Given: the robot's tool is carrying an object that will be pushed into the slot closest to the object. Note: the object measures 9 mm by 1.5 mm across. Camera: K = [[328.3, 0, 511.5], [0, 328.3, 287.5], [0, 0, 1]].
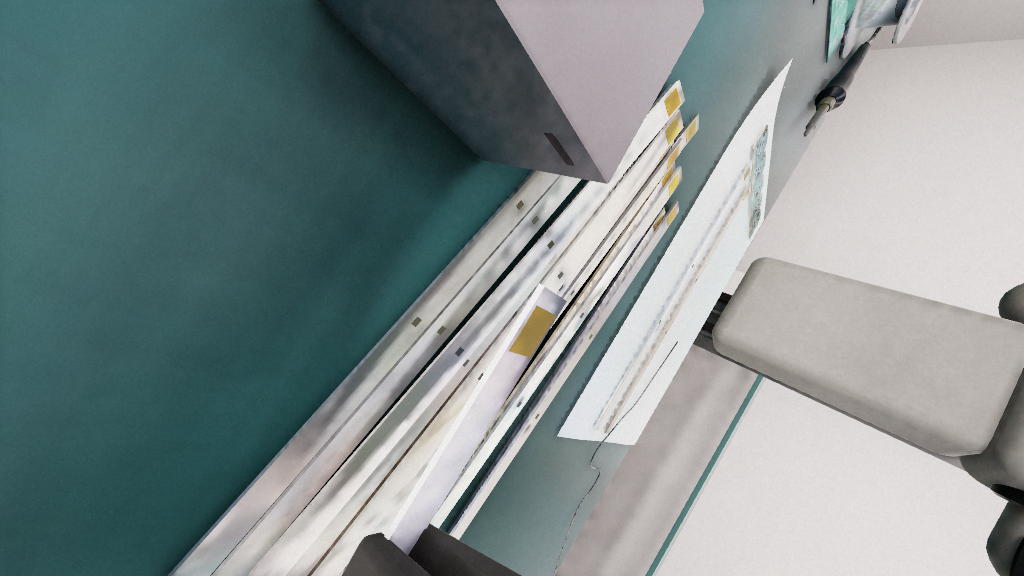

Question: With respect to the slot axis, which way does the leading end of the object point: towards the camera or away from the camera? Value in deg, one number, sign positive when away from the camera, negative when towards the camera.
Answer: -2.1
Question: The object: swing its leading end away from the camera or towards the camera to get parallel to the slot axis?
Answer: away
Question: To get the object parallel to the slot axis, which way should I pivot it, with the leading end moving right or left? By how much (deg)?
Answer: left, 2.4°
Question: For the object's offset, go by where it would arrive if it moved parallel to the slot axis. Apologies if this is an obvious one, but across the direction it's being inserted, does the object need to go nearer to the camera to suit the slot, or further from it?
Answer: further
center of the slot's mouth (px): (560, 150)
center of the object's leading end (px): (554, 292)
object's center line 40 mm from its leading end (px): (442, 473)
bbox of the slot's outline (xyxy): [543, 132, 575, 166]
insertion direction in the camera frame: [0.49, -0.87, 0.00]
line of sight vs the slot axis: 66.1°
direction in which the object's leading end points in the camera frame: [0.52, -0.85, -0.03]
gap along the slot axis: 25.4 mm
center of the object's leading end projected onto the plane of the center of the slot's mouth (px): (620, 172)
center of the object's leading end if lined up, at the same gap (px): (497, 262)
